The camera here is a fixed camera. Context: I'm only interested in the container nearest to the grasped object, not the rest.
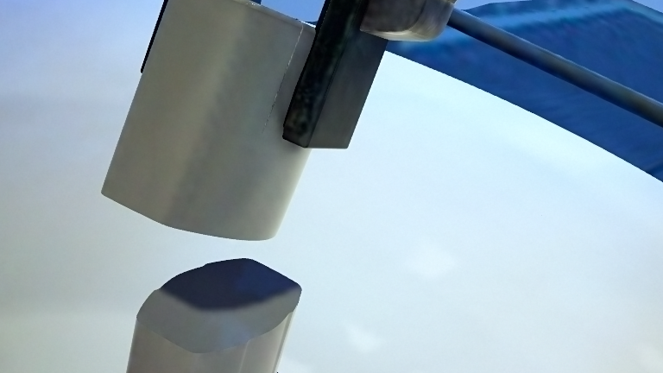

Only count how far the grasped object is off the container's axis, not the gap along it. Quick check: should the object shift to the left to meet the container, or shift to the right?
It should shift to the right.

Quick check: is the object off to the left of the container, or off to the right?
It's off to the left.

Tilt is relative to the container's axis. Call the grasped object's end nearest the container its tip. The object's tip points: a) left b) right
a

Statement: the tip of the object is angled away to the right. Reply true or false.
false

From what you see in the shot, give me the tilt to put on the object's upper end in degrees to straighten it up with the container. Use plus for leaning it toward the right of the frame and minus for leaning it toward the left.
-7°

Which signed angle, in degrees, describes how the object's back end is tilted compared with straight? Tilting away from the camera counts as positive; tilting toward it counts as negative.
+18°

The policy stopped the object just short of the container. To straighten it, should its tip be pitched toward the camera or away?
Its tip should be pitched away from the camera.

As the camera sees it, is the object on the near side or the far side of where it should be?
the far side
